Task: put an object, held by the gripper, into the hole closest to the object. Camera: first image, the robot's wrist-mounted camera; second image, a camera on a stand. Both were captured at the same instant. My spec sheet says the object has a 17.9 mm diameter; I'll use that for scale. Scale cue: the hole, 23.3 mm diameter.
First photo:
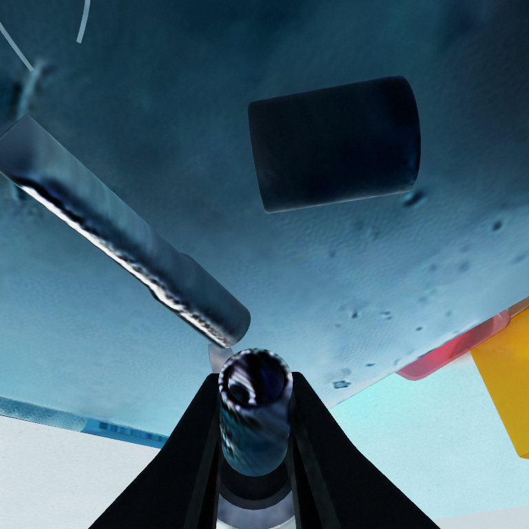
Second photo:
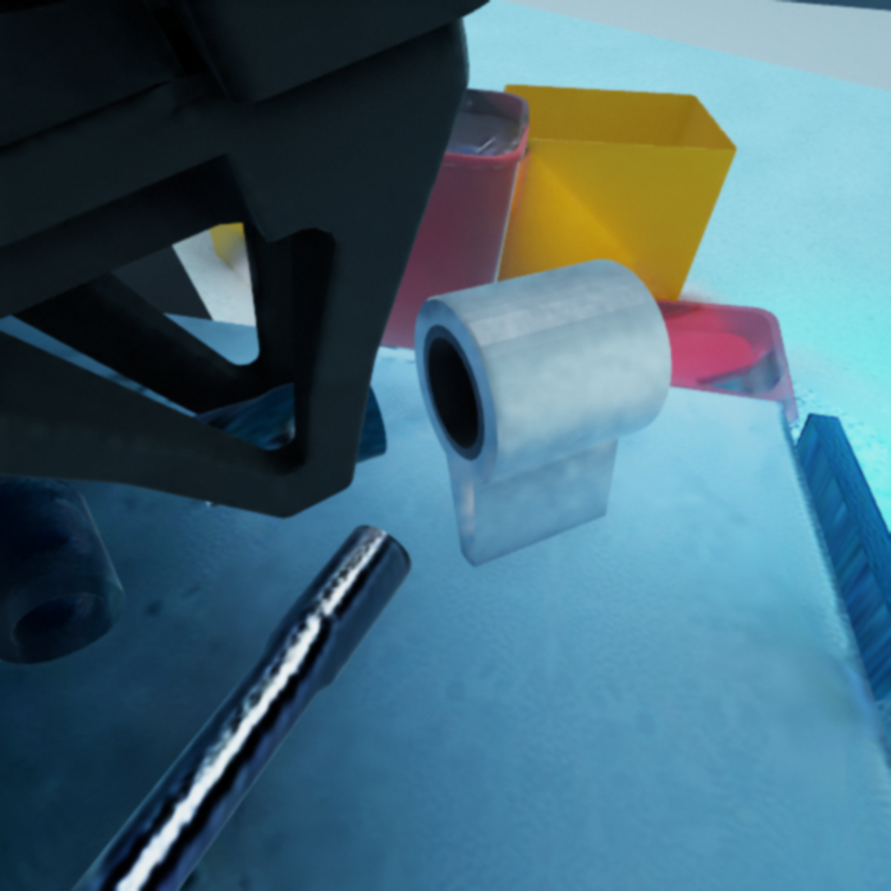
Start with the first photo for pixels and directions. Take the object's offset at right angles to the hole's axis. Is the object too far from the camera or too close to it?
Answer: Too close to the camera, by 2.3 mm.

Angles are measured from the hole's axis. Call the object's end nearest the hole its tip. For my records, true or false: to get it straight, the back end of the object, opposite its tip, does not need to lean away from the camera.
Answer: True
